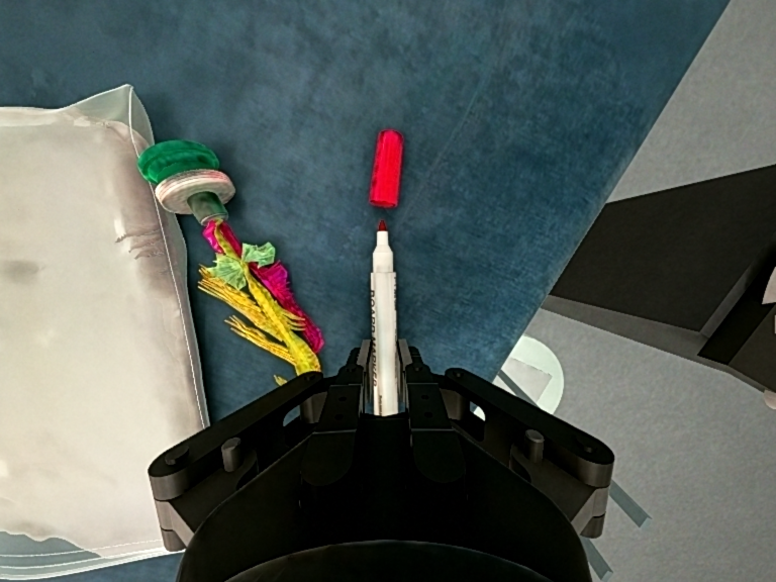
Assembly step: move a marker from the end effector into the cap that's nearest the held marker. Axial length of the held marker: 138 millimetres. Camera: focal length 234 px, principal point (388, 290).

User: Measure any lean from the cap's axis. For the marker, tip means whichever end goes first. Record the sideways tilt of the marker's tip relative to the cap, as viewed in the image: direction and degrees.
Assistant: Left, 8.0°
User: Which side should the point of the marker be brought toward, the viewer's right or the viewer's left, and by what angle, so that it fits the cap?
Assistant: The viewer's right, 8.0°
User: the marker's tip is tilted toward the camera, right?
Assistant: no
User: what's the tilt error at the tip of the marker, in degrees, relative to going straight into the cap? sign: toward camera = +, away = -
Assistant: -4.0°
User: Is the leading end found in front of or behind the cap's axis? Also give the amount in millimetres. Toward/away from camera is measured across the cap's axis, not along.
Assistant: Hard to tell from this view: probably between 8.0 mm in front and 5.0 mm behind. A closer look or another angle would help.
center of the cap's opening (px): (383, 204)
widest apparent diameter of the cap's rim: 21 px
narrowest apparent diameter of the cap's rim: 4 px
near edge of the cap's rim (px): (383, 201)
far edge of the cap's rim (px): (382, 206)
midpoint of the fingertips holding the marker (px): (384, 357)
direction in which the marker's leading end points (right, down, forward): [-0.02, -1.00, -0.09]
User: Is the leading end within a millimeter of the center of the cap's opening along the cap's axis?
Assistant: no
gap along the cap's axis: 10.0 mm
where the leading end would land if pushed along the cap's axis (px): (384, 203)
